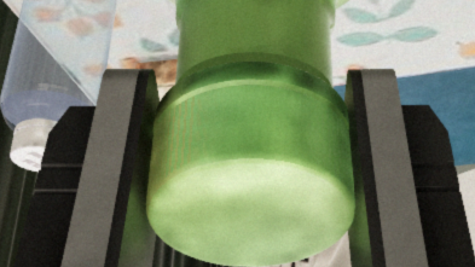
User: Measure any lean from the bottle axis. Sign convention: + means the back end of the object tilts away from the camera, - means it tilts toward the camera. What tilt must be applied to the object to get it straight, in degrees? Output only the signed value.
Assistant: +9
